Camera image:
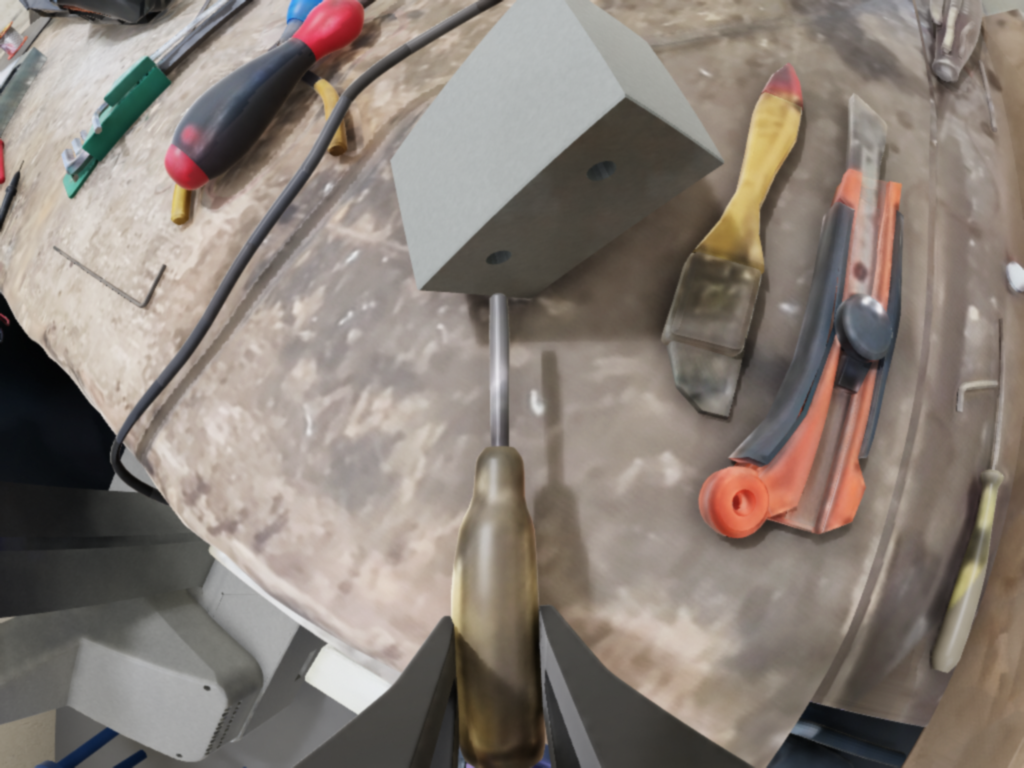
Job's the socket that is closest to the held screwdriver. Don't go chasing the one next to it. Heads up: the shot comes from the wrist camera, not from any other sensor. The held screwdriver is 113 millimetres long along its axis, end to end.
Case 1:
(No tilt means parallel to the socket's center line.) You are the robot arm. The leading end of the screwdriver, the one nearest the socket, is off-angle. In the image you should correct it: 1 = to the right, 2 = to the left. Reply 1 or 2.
2

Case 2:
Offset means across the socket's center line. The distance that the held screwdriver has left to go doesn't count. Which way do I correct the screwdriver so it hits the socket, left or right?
right

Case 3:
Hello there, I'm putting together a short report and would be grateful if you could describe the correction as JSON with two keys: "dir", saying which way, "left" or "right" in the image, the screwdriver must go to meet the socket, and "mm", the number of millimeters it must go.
{"dir": "right", "mm": 2.6}

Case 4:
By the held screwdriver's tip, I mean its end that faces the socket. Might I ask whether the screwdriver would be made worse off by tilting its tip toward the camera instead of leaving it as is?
No

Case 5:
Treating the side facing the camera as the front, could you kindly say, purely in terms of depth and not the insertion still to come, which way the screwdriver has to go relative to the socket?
Toward the front

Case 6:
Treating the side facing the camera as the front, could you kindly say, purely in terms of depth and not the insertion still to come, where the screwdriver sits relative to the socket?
Behind it
